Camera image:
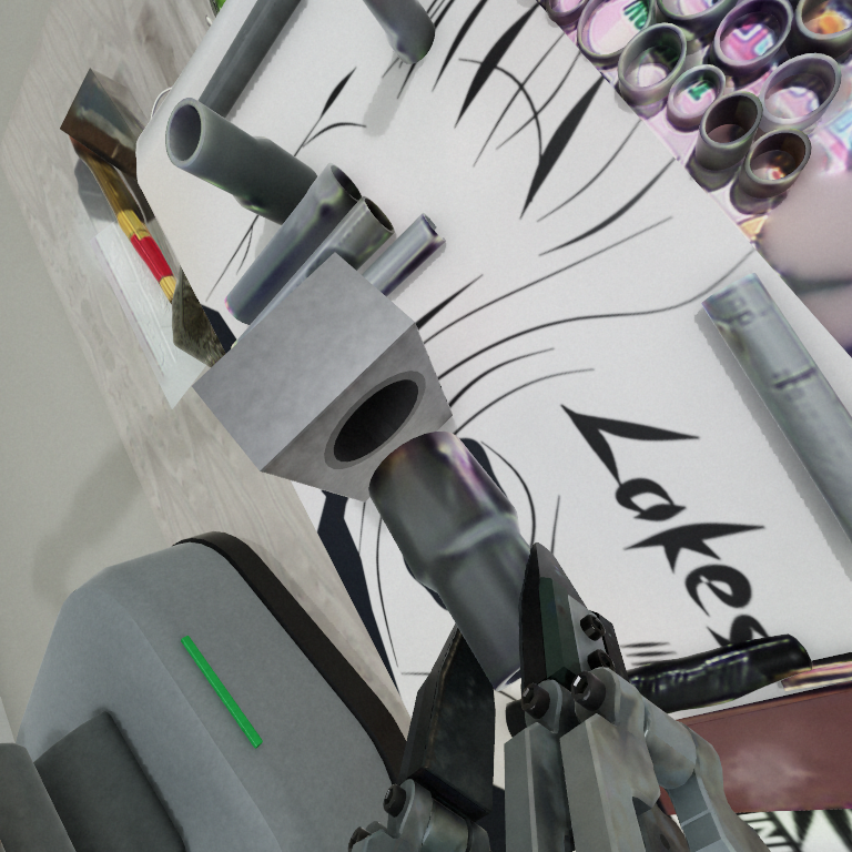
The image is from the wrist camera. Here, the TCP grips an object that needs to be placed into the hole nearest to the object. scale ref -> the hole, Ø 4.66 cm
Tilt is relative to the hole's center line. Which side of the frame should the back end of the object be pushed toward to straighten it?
Right
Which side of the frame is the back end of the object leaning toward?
Left
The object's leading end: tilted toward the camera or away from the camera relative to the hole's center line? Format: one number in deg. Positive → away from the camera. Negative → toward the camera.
17
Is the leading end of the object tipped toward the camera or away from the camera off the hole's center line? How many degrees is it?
Away, 17 deg
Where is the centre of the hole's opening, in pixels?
[378, 422]
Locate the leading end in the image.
[417, 471]
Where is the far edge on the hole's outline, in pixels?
[391, 436]
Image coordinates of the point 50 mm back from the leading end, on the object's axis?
[488, 576]
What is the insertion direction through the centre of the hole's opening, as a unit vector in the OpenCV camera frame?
[-0.68, -0.66, 0.31]
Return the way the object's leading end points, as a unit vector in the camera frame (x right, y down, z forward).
[-0.49, -0.65, 0.58]
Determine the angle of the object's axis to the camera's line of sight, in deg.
59 deg
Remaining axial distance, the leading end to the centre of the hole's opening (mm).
27.8 mm
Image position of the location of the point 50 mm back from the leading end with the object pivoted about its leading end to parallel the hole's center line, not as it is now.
[508, 565]
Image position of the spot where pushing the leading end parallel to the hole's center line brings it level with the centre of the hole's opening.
[373, 426]
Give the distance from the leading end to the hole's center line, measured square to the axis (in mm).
2.5 mm
